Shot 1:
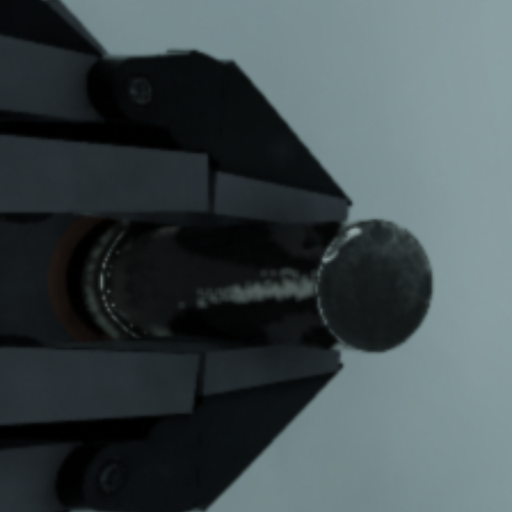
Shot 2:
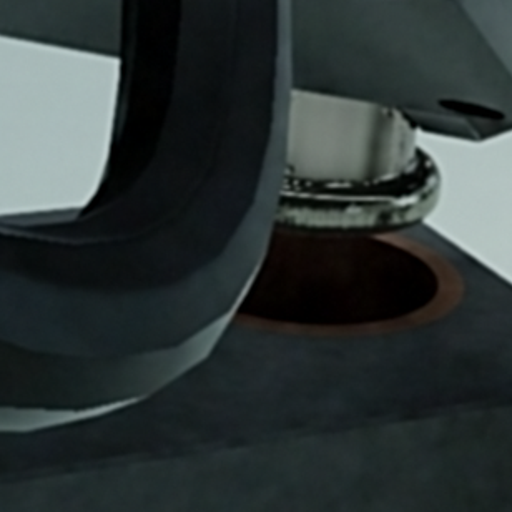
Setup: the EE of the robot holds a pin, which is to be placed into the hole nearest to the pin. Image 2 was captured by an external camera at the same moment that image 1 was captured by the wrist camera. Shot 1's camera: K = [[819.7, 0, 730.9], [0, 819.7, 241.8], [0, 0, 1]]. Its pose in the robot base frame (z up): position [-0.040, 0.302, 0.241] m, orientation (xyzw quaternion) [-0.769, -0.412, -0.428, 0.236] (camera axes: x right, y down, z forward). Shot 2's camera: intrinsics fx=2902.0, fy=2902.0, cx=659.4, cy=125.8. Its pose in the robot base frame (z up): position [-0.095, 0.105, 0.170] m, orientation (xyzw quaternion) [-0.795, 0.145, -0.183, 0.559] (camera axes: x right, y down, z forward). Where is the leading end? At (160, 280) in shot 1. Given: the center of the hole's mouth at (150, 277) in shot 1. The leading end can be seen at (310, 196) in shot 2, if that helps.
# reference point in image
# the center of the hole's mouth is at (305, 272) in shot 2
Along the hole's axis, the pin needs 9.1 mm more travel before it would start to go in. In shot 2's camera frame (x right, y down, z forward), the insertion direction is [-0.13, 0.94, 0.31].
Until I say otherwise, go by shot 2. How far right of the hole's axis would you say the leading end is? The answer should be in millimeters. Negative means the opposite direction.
-0.2

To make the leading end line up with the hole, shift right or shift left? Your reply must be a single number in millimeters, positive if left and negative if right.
-0.2

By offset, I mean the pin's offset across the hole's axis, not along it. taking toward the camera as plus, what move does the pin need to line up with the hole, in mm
-2.2 mm
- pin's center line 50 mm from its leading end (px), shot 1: (319, 284)
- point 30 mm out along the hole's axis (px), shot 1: (231, 279)
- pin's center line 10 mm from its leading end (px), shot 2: (320, 102)
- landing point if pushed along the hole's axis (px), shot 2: (302, 280)
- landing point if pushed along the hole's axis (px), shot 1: (137, 279)
